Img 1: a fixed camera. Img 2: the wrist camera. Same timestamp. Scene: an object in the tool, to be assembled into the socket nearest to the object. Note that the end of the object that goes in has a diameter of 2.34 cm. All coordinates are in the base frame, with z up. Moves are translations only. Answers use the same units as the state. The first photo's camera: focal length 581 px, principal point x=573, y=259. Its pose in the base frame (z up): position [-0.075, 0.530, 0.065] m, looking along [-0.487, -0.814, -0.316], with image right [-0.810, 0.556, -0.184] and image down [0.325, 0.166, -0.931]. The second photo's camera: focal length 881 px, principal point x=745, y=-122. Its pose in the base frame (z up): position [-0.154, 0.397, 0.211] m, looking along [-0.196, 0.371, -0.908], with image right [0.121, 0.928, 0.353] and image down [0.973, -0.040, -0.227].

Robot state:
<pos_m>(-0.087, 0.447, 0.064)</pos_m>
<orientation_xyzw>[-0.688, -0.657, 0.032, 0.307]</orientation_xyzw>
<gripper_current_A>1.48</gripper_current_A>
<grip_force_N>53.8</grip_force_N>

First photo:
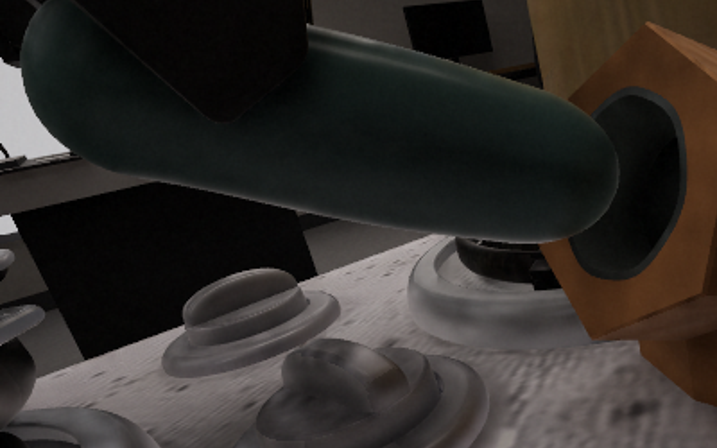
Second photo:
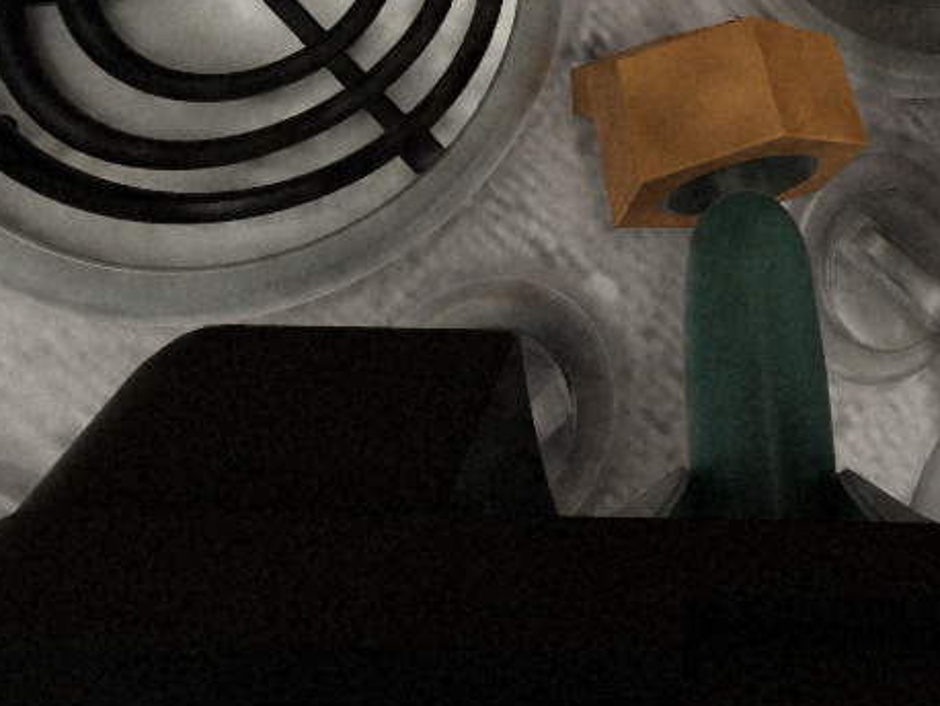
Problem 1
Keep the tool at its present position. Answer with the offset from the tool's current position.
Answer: (0.000, 0.000, 0.000)
